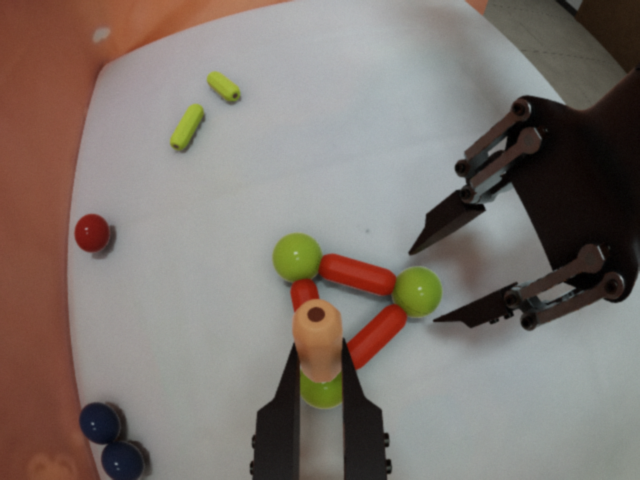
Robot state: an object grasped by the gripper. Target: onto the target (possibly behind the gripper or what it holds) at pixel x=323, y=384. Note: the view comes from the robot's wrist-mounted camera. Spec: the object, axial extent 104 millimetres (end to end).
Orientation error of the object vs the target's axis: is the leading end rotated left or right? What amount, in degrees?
1° right
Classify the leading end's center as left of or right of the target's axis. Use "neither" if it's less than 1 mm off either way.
neither
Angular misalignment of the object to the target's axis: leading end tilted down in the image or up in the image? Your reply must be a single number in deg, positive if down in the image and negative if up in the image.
24
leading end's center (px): [324, 386]
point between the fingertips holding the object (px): [319, 338]
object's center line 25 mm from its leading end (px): [322, 370]
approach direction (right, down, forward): [0.04, 0.35, 0.93]
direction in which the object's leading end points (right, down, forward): [0.05, 0.71, 0.71]
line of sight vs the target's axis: 6°
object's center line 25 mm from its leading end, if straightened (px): [322, 391]
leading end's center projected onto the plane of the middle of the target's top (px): [324, 385]
